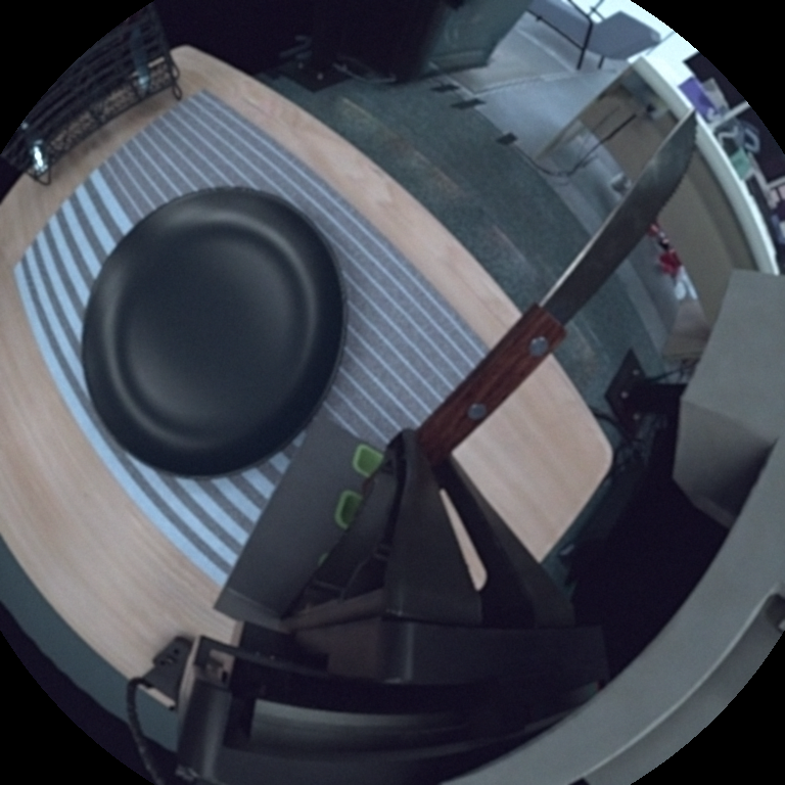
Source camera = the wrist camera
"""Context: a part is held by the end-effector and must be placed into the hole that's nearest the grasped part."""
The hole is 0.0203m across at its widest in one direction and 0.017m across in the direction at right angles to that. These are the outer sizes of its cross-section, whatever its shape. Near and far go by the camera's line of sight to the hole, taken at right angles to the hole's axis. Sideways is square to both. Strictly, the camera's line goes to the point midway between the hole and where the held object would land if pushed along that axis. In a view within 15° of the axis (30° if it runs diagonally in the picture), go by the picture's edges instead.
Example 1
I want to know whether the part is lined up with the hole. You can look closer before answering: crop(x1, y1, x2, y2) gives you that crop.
crop(330, 390, 510, 570)
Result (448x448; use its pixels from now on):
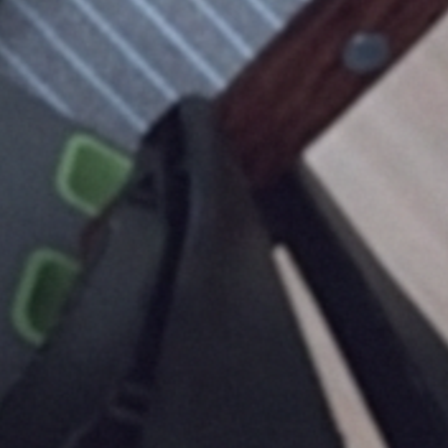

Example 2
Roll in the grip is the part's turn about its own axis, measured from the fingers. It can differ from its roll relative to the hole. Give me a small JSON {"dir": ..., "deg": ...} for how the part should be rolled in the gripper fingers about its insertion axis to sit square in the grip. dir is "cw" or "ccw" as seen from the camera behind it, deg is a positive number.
{"dir": "cw", "deg": 5.2}

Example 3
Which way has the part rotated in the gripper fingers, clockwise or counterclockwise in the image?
Counterclockwise

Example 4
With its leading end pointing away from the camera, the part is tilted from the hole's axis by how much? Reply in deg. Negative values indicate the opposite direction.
4.2

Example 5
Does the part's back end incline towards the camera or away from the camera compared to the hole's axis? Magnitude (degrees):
towards, 4.2°

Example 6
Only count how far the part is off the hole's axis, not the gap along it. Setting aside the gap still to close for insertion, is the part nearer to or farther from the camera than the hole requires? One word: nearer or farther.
farther

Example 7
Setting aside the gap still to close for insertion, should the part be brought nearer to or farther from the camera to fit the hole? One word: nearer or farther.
nearer

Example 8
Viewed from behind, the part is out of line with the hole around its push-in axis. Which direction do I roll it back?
Clockwise

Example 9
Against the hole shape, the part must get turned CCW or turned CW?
CW
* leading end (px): [111, 264]
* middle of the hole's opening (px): [83, 314]
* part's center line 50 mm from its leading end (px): [296, 89]
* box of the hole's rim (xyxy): [19, 252, 139, 377]
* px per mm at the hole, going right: 5.8
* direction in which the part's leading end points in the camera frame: [-0.54, 0.67, 0.52]

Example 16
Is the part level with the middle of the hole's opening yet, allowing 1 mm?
no
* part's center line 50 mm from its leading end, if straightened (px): [295, 71]
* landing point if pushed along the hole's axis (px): [92, 283]
